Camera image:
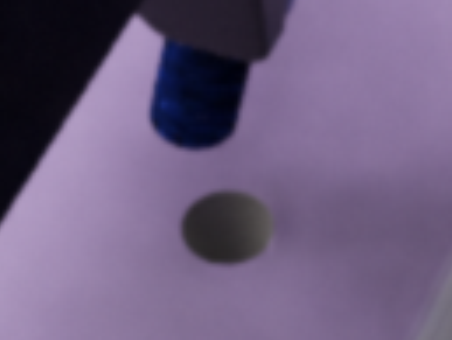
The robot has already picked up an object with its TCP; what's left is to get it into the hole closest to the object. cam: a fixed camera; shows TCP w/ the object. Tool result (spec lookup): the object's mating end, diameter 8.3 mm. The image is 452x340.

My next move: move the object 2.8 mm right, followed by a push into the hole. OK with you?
Not yet. Swing the object's top 10° left and 3° away from the camera, pivoting on its bottom. Then make that move, and push it straight in.
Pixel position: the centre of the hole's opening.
[227, 226]
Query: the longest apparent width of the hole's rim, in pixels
91 px
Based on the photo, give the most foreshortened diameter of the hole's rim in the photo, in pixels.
71 px
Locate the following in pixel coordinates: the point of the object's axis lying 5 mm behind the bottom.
[200, 85]
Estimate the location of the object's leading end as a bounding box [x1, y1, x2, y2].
[149, 83, 236, 152]
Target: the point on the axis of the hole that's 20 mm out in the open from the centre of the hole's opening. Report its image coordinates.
[221, 99]
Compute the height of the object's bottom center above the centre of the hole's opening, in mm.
17.4 mm
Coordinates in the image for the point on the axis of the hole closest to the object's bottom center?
[222, 117]
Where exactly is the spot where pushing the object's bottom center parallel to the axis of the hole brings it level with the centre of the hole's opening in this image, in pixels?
[199, 227]
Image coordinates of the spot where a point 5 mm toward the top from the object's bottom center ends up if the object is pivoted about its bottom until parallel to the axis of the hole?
[190, 83]
